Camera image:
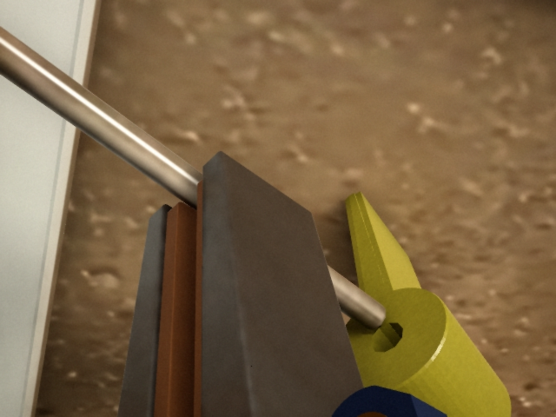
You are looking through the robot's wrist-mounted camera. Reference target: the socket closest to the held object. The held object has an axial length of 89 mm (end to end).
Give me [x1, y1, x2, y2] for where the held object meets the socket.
[320, 260, 440, 380]
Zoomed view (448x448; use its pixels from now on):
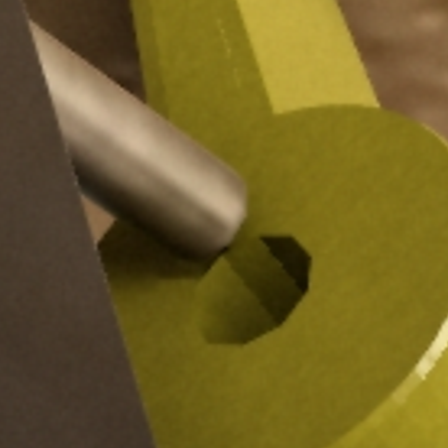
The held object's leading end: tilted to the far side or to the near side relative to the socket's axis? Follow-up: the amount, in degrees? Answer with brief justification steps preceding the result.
If it were straight, the held object would be seen about 53° from end-on
It's seen about 52° from end-on
Its rear end leans 53 - 52 = 1° to the near side, so its leading end points to the far side
=> 1 degree to the far side
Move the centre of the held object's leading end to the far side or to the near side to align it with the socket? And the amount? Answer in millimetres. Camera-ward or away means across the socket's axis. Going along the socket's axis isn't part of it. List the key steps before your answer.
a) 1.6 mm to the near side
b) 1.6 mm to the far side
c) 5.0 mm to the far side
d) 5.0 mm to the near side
Leading end at (210, 218), socket at (250, 289)
Gap along the axis ≈ 1.3 mm
Pushed straight in, it lands at (223, 234)
Its miss has a component of 59.9 px to the far side
Scale that way ≈ 12.02 px/mm
Offset = 59.9 / 12.02 = 5.0 mm
=> d
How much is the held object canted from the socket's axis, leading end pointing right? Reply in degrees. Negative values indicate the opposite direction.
12
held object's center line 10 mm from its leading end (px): (84, 128)
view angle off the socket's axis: 51 degrees
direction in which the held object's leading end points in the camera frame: [0.73, 0.54, 0.42]
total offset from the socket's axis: 5.0 mm
